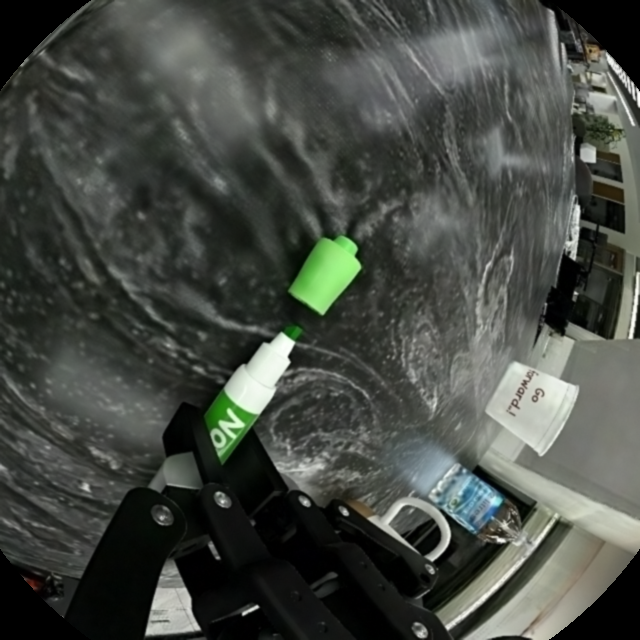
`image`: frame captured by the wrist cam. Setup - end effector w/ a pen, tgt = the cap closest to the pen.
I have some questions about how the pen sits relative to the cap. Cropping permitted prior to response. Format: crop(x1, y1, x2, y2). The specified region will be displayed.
crop(220, 270, 350, 400)
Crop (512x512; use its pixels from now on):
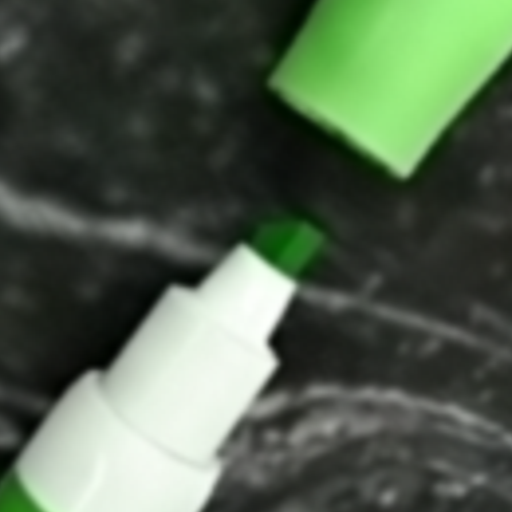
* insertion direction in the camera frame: [0.57, -0.82, 0.03]
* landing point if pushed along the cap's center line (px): (359,147)
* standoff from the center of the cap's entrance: 8.3 mm

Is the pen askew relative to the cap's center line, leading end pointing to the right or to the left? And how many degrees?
right, 2°
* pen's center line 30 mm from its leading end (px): (117,482)

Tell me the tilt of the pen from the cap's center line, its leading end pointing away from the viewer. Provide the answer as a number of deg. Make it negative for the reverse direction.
+2

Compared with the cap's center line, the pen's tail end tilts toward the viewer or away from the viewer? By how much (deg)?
toward, 2°
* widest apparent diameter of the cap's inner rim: 139 px
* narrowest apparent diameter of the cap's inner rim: 7 px
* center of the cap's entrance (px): (335,132)
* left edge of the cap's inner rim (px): (278,92)
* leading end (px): (307,223)
